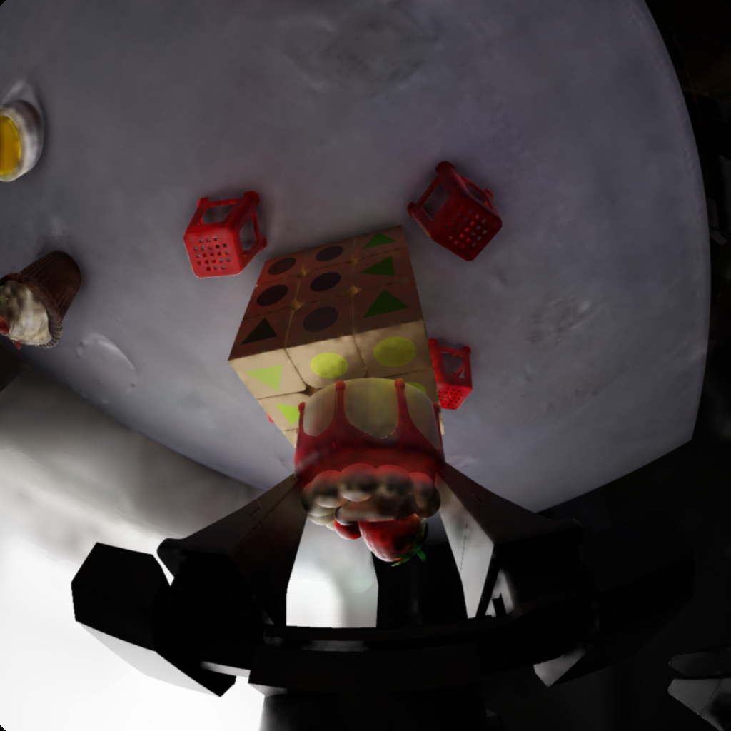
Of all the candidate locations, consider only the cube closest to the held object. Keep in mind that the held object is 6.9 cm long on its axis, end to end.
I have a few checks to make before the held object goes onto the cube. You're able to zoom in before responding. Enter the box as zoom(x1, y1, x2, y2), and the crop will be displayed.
zoom(110, 140, 540, 570)
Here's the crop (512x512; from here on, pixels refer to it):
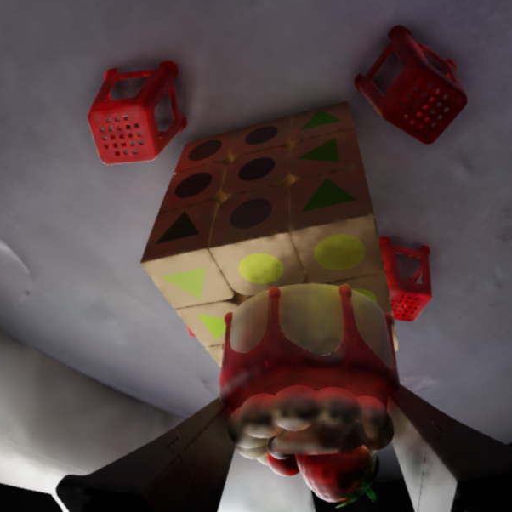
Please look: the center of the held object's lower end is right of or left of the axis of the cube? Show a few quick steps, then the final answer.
Leading end at (306, 332), cube at (284, 315)
Gap along the axis ≈ 9.3 mm
Pushed straight on, it lands at (305, 314)
Its miss has a component of 21.4 px right
Scale that way ≈ 2.43 px/mm
Offset = 21.4 / 2.43 = 8.8 mm
Answer: right
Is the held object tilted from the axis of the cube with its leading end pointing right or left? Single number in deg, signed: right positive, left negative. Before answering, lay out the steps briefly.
Leading end at (306, 332)
50 mm back along its center line: (310, 453)
If it were straight, that would be at (308, 453)
The difference has a component of 1.7 px right
At about 2.97 px/mm, that's 1.7 / 2.97 = 0.6 mm
Its tail end leans asin(0.6 / 50) = 1° that way, so its leading end points left
Answer: -1
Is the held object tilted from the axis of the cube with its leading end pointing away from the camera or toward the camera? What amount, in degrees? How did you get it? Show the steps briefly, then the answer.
Leading end at (306, 332)
50 mm back along its center line: (310, 453)
If it were straight, that would be at (308, 453)
The difference has a component of 0.3 px away from the camera
At about 0.89 px/mm, that's 0.3 / 0.89 = 0.3 mm
Its tail end leans asin(0.3 / 50) = 0° that way
Answer: 0 deg
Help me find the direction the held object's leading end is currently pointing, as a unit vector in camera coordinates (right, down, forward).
[-0.03, -0.73, 0.68]
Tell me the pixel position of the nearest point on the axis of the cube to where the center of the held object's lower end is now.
(283, 333)
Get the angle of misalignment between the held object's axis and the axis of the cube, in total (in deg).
1 deg
